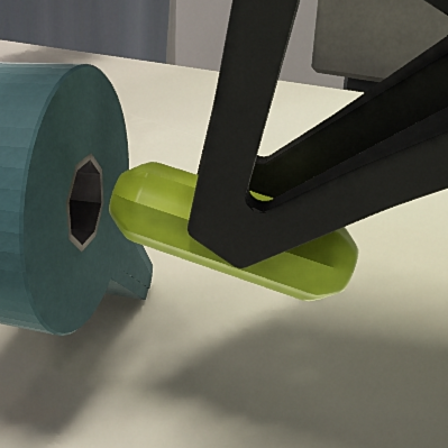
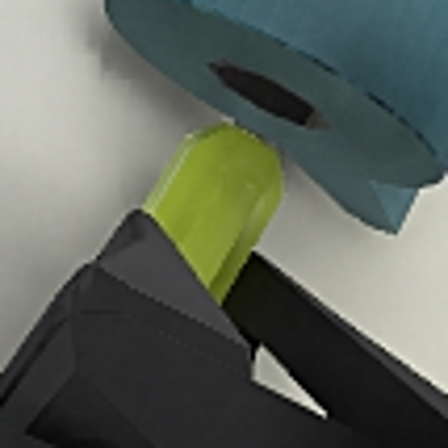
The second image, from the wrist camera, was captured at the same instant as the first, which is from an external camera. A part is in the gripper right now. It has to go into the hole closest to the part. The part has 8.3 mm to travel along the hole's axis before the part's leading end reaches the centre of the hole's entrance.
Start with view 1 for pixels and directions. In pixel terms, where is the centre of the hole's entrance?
(86,202)
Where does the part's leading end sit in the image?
(116,192)
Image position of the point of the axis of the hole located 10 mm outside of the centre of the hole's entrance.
(124,206)
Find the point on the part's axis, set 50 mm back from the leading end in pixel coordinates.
(328,262)
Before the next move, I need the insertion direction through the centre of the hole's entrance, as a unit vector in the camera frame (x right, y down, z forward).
[-0.92, -0.12, 0.37]
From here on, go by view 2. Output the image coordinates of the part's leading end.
(251,136)
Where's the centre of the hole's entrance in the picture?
(268,96)
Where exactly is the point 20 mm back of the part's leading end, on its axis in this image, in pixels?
(191,239)
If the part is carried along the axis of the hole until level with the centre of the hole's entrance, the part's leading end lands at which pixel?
(274,94)
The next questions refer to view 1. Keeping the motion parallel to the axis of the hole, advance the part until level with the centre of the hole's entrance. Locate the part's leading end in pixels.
(84,189)
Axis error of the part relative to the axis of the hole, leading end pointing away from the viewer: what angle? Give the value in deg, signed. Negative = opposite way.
-8
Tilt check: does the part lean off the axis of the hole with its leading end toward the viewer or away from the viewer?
Toward
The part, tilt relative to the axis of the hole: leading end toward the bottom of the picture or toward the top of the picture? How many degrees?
Up, 12°
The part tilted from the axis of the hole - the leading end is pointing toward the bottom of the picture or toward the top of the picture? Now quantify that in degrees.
Up, 12°
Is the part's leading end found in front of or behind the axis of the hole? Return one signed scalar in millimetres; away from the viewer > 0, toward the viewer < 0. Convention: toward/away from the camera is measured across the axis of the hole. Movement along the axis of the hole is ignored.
-2
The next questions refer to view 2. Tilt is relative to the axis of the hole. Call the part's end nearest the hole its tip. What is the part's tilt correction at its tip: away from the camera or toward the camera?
The tip needs 14° away from the camera.
